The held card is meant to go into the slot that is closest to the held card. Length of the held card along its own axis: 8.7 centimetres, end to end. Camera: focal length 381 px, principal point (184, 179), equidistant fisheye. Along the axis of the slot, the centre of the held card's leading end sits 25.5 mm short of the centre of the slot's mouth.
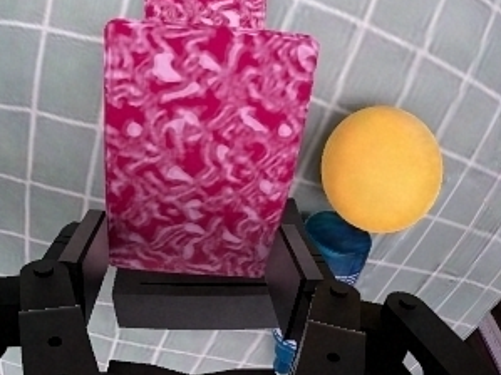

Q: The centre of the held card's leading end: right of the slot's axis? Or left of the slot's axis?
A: left
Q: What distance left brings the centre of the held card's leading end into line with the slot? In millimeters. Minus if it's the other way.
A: -7.7
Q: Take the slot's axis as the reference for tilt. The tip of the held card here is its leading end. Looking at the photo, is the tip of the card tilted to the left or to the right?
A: To the left.
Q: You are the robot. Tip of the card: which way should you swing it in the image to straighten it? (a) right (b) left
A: a
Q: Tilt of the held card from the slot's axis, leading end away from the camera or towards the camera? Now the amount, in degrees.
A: 0 deg
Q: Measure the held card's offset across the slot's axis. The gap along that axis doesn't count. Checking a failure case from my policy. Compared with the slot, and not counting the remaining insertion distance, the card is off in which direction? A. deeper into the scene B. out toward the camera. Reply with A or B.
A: B
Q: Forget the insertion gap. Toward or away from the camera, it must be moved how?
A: Away from the camera
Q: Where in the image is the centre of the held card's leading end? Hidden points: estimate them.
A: (186, 273)
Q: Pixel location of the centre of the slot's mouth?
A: (205, 284)
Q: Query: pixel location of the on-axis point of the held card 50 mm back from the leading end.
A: (201, 151)
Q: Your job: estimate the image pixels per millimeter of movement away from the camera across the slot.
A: 1.6
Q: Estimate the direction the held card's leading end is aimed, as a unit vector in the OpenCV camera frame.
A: [-0.08, 0.85, 0.53]
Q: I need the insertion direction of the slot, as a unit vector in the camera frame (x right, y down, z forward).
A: [0.00, 0.85, 0.53]
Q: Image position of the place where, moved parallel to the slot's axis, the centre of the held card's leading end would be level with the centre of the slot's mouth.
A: (186, 316)
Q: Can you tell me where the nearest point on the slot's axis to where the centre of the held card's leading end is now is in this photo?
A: (208, 241)
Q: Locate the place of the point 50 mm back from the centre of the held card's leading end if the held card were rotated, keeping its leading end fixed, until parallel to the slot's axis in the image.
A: (186, 151)
